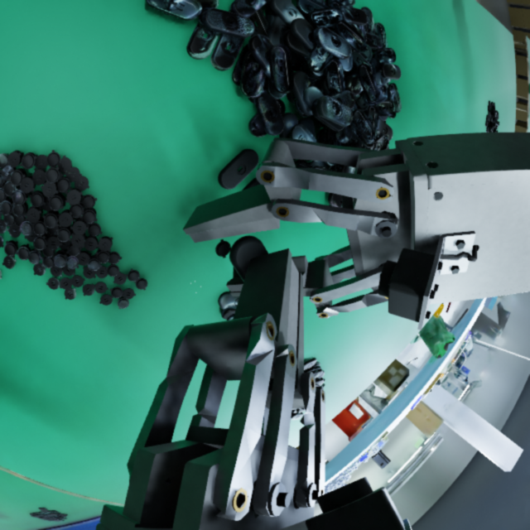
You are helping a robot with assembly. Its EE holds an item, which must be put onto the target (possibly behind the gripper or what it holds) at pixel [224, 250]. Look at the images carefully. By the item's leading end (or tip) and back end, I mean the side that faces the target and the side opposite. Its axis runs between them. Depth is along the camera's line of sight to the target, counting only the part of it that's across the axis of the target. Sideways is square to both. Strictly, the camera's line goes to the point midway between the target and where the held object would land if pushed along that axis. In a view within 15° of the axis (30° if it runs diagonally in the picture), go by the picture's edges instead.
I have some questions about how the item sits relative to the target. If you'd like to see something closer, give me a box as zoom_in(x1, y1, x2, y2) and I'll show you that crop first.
zoom_in(170, 230, 270, 330)
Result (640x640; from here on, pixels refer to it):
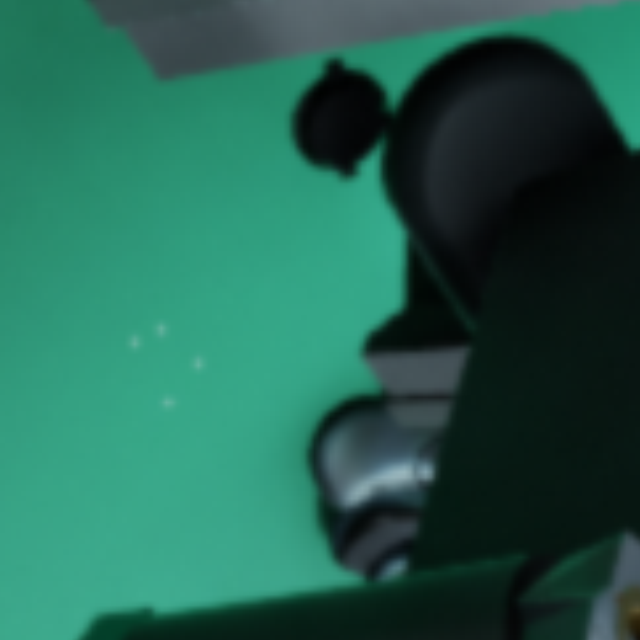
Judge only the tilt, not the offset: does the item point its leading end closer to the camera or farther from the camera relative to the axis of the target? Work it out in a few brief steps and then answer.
Leading end at (549, 245)
10 mm back along its center line: (601, 290)
If it were straight, that would be at (607, 295)
The difference has a component of 7.1 px closer to the camera
At about 8.09 px/mm, that's 7.1 / 8.09 = 0.9 mm
Its back end leans asin(0.9 / 10) = 5° that way, so its leading end points farther from the camera
Answer: farther
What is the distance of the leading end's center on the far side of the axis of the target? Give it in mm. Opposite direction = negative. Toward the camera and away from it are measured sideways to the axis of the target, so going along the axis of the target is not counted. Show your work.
Leading end at (549, 245), target at (349, 127)
Gap along the axis ≈ 34.8 mm
Pushed straight on, it lands at (384, 104)
Its miss has a component of 11.4 px farther from the camera
Scale that way ≈ 7.61 px/mm
Offset = 11.4 / 7.61 = 1.5 mm
Answer: +1.5
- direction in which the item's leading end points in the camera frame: [-0.49, -0.38, 0.78]
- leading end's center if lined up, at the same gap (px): (509, 273)
